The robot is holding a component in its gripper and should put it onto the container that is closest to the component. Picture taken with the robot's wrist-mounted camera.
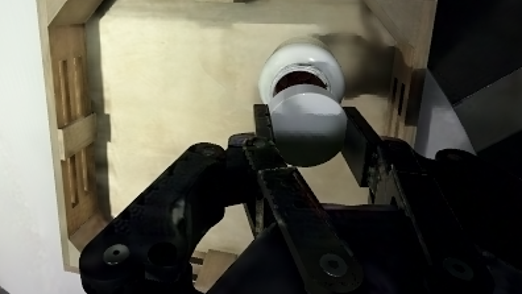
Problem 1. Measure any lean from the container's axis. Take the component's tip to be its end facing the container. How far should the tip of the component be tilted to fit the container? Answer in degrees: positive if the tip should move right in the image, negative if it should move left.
+11.0°
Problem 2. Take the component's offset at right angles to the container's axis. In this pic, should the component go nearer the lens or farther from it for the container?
Nearer
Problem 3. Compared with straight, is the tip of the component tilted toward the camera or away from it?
The tip is tilted 6.3° toward the camera.
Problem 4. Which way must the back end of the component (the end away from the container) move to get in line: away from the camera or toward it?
Toward it
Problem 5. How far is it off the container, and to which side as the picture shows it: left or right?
2 mm to the right
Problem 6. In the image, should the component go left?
Yes
